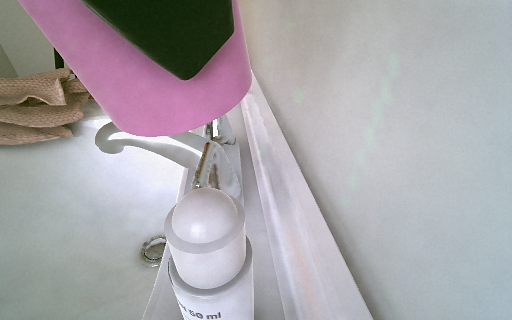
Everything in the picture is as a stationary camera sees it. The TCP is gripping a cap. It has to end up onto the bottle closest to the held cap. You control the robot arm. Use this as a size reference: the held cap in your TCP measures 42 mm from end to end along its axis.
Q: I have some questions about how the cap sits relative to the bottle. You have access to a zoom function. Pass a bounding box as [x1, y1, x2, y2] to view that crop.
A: [80, 0, 330, 250]
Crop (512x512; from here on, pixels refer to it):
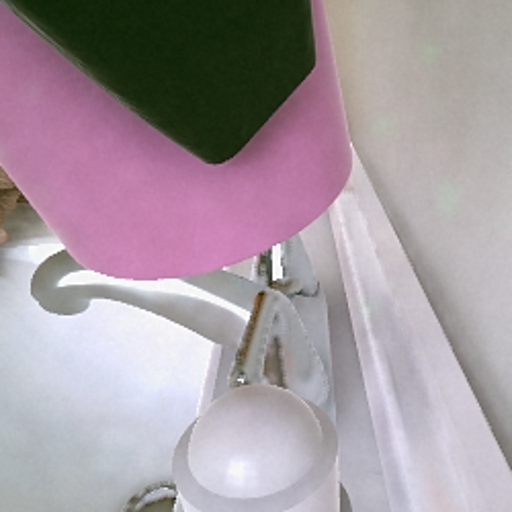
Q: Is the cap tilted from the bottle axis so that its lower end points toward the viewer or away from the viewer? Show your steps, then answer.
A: If it were straight, the cap would be seen about 73° from end-on
It's seen about 64° from end-on
Its back end leans 73 - 64 = 9° toward the viewer, so its lower end points away from the viewer
=> away
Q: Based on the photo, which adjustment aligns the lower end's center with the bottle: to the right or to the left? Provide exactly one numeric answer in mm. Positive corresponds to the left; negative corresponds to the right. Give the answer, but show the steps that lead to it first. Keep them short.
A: Lower end at [211, 183], bottle at [250, 402]
Gap along the axis ≈ 38.0 mm
Pushed straight on, it lands at [248, 401]
Its miss has a component of 1.6 px to the left
Scale that way ≈ 5.94 px/mm
Offset = 1.6 / 5.94 = 0.3 mm
=> -0.3
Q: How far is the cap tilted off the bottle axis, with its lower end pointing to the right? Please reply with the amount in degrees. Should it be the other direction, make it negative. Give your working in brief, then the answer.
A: Lower end at [211, 183]
10 mm back along its center line: [176, 103]
If it were straight, that would be at [196, 96]
The difference has a component of 21.3 px to the left
At about 9.26 px/mm, that's 21.3 / 9.26 = 2.3 mm
Its back end leans asin(2.3 / 10) = 13° that way, so its lower end points to the right
=> 13
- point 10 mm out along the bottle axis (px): [242, 357]
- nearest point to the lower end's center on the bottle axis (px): [213, 183]
